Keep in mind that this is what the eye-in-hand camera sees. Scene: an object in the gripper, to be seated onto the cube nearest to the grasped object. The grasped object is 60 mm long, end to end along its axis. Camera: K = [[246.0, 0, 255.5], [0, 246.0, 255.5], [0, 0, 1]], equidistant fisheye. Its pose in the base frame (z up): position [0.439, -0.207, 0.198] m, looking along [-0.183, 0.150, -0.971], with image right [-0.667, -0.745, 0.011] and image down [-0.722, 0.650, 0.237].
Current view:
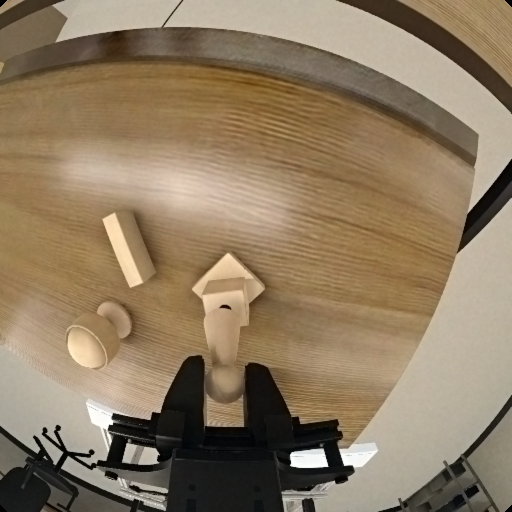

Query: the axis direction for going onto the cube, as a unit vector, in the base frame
[0.00, 0.00, -1.00]

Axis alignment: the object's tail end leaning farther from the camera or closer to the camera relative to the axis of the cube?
Farther

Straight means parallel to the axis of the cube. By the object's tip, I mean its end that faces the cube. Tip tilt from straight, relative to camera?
8° toward the camera.

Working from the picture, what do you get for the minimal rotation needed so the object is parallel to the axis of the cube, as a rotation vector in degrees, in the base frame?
[2, 12, 0]

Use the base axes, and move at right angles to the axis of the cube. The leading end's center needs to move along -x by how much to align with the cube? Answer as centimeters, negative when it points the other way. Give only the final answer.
0.03

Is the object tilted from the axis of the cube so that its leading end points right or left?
Left

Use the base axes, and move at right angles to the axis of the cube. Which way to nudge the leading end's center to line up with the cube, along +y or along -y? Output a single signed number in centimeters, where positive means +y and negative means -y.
0.02

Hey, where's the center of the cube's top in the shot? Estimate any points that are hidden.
[225, 310]

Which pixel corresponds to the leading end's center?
[222, 322]

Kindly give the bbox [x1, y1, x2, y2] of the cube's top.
[200, 289, 249, 329]

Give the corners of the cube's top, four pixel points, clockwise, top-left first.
[200, 294], [243, 289], [249, 326], [208, 329]

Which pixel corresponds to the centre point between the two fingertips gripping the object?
[225, 370]

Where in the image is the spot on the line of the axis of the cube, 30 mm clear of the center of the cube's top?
[220, 332]

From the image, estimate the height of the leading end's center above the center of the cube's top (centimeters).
1.85 cm

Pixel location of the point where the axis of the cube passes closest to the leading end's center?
[222, 323]

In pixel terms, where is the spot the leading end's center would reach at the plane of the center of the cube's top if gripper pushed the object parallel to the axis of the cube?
[225, 310]

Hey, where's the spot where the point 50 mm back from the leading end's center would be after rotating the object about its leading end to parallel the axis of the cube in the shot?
[210, 372]

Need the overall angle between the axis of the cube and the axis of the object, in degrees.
12 degrees
